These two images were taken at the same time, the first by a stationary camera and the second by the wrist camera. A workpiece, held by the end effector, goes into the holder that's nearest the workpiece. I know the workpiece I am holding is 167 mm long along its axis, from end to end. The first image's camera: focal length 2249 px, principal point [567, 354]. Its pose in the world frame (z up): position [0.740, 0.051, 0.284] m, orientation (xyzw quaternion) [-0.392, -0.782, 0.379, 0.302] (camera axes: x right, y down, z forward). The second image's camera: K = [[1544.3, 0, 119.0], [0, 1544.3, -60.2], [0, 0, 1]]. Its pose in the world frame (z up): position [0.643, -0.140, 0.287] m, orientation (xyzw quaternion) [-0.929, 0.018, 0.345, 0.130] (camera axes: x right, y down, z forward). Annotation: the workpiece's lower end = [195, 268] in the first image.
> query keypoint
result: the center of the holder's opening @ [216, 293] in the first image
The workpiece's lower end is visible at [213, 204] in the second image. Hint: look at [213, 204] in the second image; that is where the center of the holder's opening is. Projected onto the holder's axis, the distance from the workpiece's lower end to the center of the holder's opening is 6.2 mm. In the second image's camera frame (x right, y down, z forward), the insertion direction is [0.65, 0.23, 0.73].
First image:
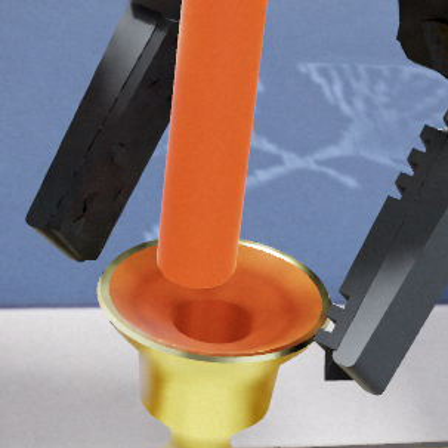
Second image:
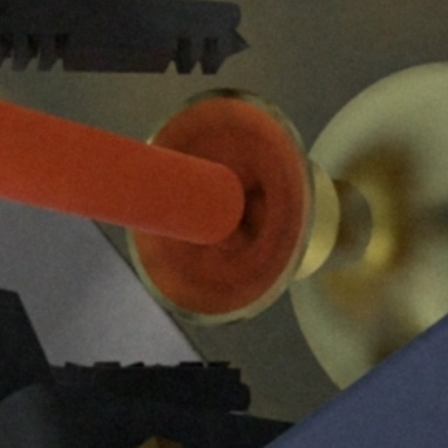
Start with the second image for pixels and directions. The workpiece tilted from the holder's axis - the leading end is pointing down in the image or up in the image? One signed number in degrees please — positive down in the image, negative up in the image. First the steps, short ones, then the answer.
Leading end at [213, 204]
30 mm back along its center line: [82, 170]
If it were straight, that would be at [74, 180]
The difference has a component of 11.0 px up in the image
At about 7.83 px/mm, that's 11.0 / 7.83 = 1.4 mm
Its back end leans asin(1.4 / 30) = 3° that way, so its leading end points down in the image
Answer: 3
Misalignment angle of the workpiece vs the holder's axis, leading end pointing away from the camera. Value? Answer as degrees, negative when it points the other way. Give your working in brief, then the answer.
If it were straight, the workpiece would be seen about 37° from end-on
It's seen about 35° from end-on
Its back end leans 37 - 35 = 2° towards the camera, so its leading end points away from the camera
Answer: 2
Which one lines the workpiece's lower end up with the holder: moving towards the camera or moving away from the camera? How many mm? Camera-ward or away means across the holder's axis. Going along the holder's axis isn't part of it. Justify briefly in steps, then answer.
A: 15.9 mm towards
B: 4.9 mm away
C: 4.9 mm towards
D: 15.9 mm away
The second image: leading end at [213, 204], holder at [213, 204]
The first image: leading end at [195, 268], holder at [216, 293]
Let g be the gap along the axis, d the offset away from the second image's camera, and s the offset downward in the second image
s ≈ 0.0 mm
In the second image it looks -0.1 mm out along the axis: 0.61 g + 0.79 d = -0.1
In the first image it looks 3.4 mm out along the axis: 0.85 g + 0.38 d + 0.37 s = 3.4
Solving: g = 6.2 mm, d = -4.9 mm
Answer: B
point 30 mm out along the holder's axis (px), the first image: [235, 117]
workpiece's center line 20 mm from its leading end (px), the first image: [208, 153]
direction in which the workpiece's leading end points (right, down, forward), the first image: [-0.18, 0.79, 0.58]
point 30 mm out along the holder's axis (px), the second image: [78, 181]
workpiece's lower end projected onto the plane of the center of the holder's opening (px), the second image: [239, 209]
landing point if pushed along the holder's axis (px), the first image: [192, 303]
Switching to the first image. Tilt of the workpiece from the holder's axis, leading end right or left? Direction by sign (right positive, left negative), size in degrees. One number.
0
